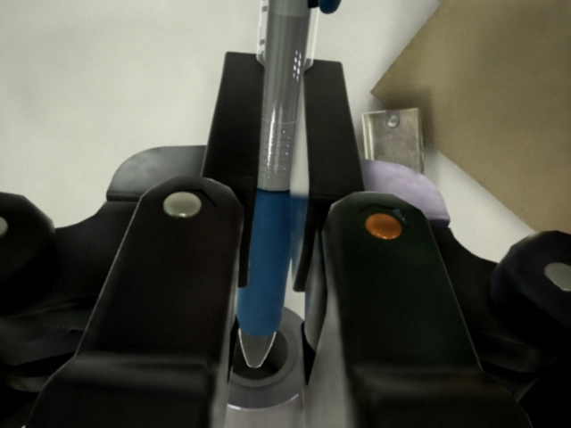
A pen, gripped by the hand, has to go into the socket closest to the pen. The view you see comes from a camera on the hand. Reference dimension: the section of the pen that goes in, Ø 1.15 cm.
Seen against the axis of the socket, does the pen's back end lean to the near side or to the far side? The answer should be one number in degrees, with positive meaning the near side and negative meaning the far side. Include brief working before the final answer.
Leading end at [254, 362]
50 mm back along its center line: [271, 197]
If it were straight, that would be at [254, 219]
The difference has a component of 23.5 px to the far side
At about 3.32 px/mm, that's 23.5 / 3.32 = 7.1 mm
Its back end leans asin(7.1 / 50) = 8° that way, so its leading end points to the near side
Final answer: -8

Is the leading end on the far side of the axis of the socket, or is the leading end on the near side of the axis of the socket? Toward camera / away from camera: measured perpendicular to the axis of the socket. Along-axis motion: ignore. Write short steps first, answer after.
Leading end at [254, 362], socket at [255, 349]
Gap along the axis ≈ 0.4 mm
Pushed straight in, it lands at [254, 363]
Its miss has a component of 13.4 px to the near side
Scale that way ≈ 3.35 px/mm
Offset = 13.4 / 3.35 = 4.0 mm
Final answer: Near side

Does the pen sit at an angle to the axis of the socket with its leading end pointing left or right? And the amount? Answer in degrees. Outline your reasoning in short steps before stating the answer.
Leading end at [254, 362]
50 mm back along its center line: [271, 197]
If it were straight, that would be at [254, 219]
The difference has a component of 17.6 px right
At about 5.07 px/mm, that's 17.6 / 5.07 = 3.5 mm
Its back end leans asin(3.5 / 50) = 4° that way, so its leading end points left
Final answer: 4° left

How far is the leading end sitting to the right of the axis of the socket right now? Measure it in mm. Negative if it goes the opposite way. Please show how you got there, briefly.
Leading end at [254, 362], socket at [255, 349]
Gap along the axis ≈ 0.4 mm
Pushed straight in, it lands at [254, 363]
Its miss has a component of 1.4 px left
Scale that way ≈ 3.82 px/mm
Offset = 1.4 / 3.82 = 0.4 mm
Final answer: -0.4

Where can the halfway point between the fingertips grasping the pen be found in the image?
[278, 106]

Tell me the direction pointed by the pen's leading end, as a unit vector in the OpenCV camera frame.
[-0.11, 0.83, 0.55]

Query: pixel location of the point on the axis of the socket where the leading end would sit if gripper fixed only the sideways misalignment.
[255, 348]
